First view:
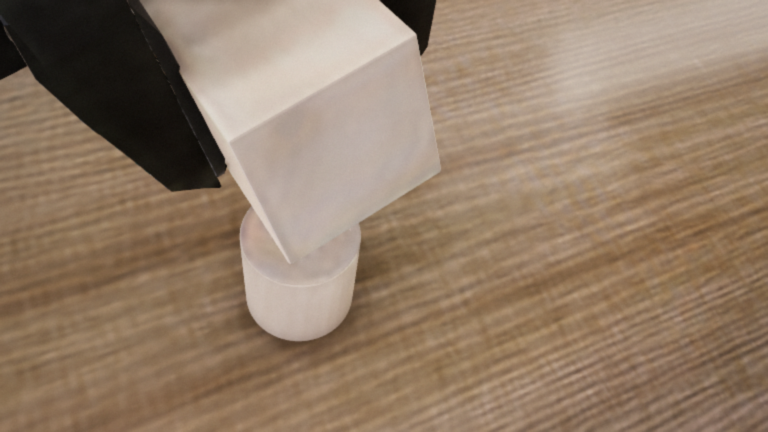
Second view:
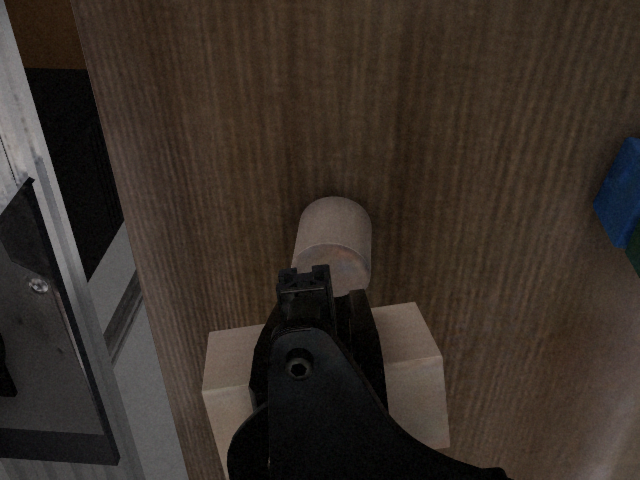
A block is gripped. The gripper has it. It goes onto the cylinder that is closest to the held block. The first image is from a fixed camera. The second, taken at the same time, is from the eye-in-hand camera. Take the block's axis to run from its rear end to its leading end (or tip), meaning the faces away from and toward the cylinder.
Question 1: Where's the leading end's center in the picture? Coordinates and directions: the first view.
[287, 115]

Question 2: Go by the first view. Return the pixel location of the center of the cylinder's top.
[301, 232]

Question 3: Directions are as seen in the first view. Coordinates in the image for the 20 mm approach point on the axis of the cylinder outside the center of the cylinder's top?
[302, 182]

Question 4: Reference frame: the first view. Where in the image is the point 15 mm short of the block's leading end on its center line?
[263, 53]

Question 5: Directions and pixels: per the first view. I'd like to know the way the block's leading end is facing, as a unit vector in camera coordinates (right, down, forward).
[0.17, 0.59, 0.79]

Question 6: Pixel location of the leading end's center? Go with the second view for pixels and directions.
[320, 358]

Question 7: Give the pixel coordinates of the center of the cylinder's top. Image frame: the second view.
[330, 275]

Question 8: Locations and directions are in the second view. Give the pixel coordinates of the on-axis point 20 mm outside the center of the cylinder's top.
[326, 313]

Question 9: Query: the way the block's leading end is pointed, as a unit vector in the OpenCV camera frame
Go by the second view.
[-0.07, -0.39, 0.92]

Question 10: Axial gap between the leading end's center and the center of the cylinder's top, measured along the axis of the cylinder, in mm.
43 mm

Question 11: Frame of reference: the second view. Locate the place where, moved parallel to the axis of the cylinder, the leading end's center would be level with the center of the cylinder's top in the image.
[329, 268]

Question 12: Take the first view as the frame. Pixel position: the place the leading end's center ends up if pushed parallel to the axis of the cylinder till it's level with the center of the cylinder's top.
[288, 237]

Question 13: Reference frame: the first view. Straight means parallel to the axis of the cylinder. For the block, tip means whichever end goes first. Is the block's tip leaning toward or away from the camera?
It's leaning toward the camera.

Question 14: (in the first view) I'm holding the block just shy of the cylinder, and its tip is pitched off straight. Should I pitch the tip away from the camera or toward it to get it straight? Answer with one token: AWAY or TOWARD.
AWAY

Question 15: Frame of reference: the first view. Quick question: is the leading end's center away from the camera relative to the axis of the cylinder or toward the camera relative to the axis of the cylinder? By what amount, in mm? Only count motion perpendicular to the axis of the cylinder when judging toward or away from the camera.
toward, 1 mm

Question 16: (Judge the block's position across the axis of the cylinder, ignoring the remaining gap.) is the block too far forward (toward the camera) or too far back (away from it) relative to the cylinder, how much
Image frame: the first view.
too far forward, 1 mm

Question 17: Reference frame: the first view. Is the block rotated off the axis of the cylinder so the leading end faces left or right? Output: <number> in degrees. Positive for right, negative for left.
16

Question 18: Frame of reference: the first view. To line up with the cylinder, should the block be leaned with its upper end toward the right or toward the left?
Its upper end should be leaned toward the right.

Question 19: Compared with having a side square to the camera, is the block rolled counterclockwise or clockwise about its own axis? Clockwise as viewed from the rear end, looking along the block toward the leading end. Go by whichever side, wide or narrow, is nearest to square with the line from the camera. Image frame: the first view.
counterclockwise
